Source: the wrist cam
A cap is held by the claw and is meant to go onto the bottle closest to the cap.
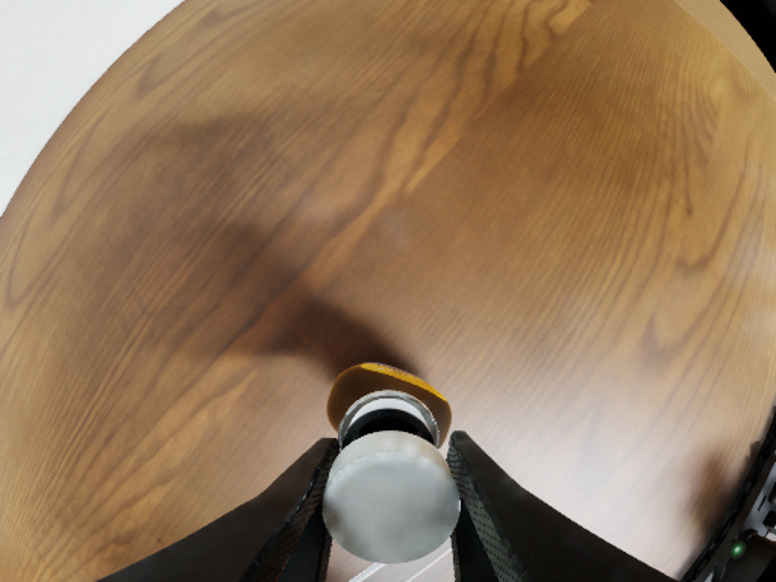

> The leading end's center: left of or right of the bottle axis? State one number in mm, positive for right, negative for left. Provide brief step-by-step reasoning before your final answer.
Leading end at (390, 487), bottle at (388, 453)
Gap along the axis ≈ 6.5 mm
Pushed straight on, it lands at (390, 478)
Its miss has a component of 2.5 px right
Scale that way ≈ 3.82 px/mm
Offset = 2.5 / 3.82 = 0.7 mm
Answer: 0.7
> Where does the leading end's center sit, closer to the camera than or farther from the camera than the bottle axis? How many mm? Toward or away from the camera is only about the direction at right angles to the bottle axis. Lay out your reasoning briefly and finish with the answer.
Leading end at (390, 487), bottle at (388, 453)
Gap along the axis ≈ 6.5 mm
Pushed straight on, it lands at (390, 478)
Its miss has a component of 24.9 px farther from the camera
Scale that way ≈ 3.47 px/mm
Offset = 24.9 / 3.47 = 7.2 mm
Answer: 7.2 mm farther
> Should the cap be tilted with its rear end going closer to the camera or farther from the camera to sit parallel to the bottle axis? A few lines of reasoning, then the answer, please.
Leading end at (390, 487)
10 mm back along its center line: (391, 505)
If it were straight, that would be at (390, 503)
The difference has a component of 2.5 px farther from the camera
At about 3.87 px/mm, that's 2.5 / 3.87 = 0.6 mm
Its rear end leans asin(0.6 / 10) = 3° that way, so its leading end points closer to the camera
Answer: closer
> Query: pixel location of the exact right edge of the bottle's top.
(436, 453)
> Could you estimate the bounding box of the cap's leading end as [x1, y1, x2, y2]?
[328, 430, 451, 536]
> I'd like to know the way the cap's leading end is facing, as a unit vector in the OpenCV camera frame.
[-0.01, 0.09, 1.00]
